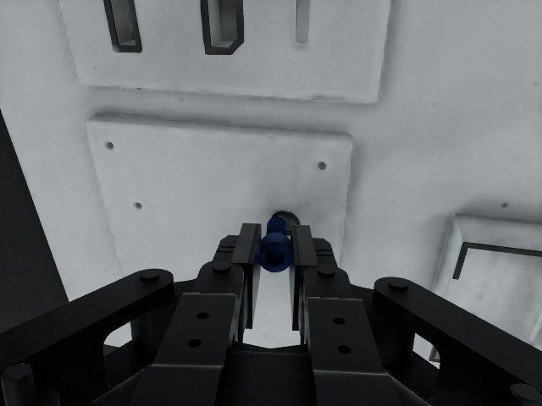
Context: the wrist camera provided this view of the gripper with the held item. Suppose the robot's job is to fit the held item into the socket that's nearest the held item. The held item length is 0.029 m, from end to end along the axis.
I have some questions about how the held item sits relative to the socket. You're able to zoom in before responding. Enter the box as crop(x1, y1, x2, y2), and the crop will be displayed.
crop(220, 200, 320, 300)
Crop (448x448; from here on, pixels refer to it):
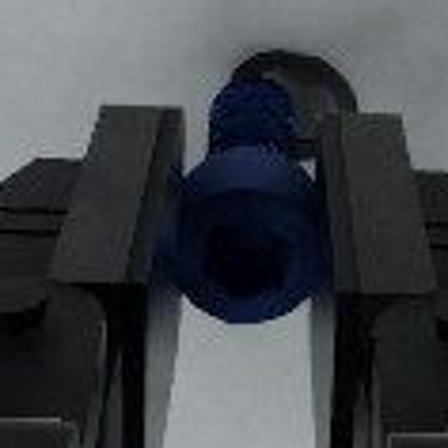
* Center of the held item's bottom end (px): [253, 112]
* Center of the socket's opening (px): [292, 106]
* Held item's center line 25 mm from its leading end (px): [246, 238]
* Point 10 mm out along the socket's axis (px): [270, 167]
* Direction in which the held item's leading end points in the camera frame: [0.03, -0.37, 0.93]
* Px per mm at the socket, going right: 10.5
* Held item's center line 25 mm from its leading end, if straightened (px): [189, 278]
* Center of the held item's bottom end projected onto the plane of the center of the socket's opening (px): [257, 101]

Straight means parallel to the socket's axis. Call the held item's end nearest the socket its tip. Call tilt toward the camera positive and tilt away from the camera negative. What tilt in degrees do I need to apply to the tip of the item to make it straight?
+13°

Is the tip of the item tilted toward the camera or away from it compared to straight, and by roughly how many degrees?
Away from the camera, 13°
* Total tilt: 15 deg
